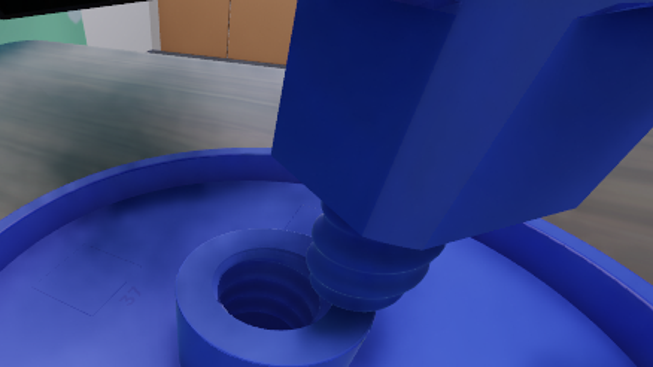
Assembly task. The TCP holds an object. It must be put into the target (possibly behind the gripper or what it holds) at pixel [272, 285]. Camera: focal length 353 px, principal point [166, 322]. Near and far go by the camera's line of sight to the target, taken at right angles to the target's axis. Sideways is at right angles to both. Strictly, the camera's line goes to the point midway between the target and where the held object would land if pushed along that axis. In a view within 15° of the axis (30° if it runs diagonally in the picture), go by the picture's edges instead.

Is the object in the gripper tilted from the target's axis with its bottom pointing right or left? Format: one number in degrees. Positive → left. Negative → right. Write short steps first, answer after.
Bottom at [350, 285]
30 mm back along its center line: [419, 144]
If it were straight, that would be at [416, 143]
The difference has a component of 2.6 px right
At about 7.43 px/mm, that's 2.6 / 7.43 = 0.3 mm
Its top leans asin(0.3 / 30) = 1° that way, so its bottom points left
So: 1
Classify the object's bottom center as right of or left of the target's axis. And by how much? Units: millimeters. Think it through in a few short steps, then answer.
Bottom at [350, 285], target at [272, 285]
Gap along the axis ≈ 0.7 mm
Pushed straight in, it lands at [349, 288]
Its miss has a component of 73.8 px right
Scale that way ≈ 4.79 px/mm
Offset = 73.8 / 4.79 = 15.4 mm
So: right, 15.4 mm
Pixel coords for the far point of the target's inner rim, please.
[287, 251]
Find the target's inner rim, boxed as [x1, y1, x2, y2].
[215, 249, 333, 329]
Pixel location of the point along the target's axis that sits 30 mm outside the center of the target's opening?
[304, 149]
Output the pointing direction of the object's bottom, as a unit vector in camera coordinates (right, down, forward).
[0.05, 0.64, 0.77]
